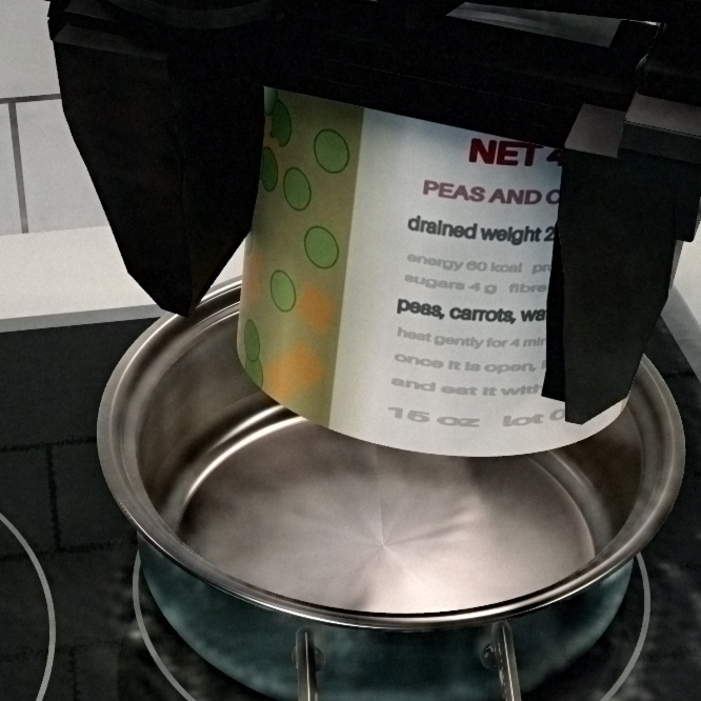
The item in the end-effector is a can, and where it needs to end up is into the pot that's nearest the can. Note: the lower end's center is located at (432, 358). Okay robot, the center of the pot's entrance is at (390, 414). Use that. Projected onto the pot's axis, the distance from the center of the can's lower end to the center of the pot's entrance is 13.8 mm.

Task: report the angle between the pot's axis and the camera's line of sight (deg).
50.8

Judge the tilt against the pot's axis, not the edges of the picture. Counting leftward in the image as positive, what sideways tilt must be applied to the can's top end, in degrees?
3.9°

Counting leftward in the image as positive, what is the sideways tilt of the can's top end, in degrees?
-3.9°

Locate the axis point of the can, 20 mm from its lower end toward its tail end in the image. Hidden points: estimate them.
(448, 247)

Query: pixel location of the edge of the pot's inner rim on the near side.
(376, 611)

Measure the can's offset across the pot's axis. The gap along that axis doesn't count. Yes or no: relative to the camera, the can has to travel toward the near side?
No

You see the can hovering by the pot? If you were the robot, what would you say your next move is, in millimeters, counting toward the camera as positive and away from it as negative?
-1.5 mm

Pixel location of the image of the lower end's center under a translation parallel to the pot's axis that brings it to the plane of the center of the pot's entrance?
(428, 422)

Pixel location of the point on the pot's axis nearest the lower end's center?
(393, 350)

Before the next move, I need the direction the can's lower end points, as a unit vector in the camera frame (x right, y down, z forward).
[-0.09, 0.89, 0.44]

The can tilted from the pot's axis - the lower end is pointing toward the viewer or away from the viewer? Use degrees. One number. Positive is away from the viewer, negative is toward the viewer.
-10.9

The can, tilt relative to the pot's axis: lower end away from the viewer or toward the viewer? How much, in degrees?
10.9 degrees toward

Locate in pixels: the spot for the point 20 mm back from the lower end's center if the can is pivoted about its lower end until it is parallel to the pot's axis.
(439, 257)

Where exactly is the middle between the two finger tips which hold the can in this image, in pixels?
(396, 307)
